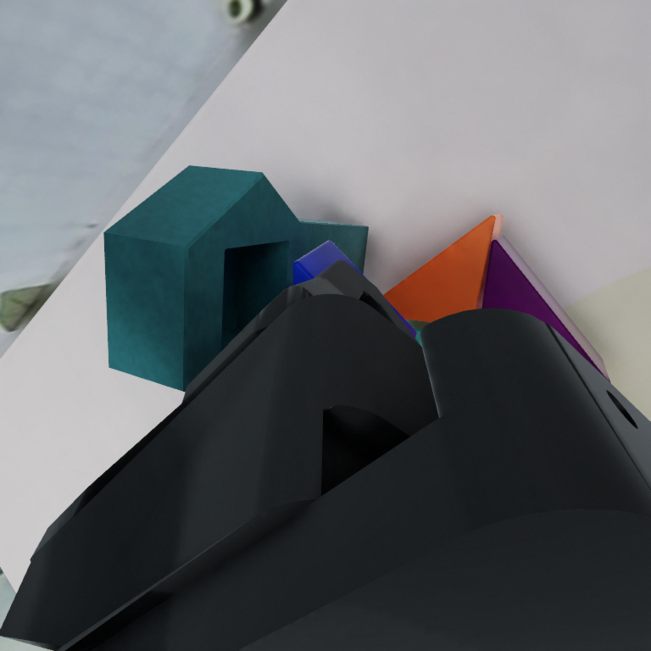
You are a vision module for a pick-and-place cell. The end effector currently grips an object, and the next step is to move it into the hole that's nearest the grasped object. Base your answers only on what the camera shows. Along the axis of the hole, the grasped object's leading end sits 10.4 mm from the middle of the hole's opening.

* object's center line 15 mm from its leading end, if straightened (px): (364, 310)
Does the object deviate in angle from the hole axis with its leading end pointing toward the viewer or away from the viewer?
toward
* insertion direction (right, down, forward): [-0.90, -0.20, 0.38]
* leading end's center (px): (312, 299)
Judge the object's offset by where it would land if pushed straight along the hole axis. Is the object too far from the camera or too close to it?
Too far from the camera, by 11 mm.
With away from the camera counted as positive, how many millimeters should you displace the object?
-11 mm
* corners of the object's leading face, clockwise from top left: (291, 261), (326, 239), (328, 329), (296, 367)
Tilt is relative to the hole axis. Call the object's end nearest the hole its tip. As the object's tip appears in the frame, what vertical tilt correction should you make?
Tip tilted up
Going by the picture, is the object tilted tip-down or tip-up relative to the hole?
tip-down
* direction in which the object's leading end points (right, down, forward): [-0.96, -0.08, 0.28]
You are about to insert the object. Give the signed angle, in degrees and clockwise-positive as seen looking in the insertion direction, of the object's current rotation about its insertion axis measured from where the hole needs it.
-6°
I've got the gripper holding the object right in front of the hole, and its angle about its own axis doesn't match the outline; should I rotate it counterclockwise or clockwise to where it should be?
Rotate it 6° clockwise.
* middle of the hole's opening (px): (257, 300)
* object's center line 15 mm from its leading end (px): (367, 303)
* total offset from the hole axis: 11 mm
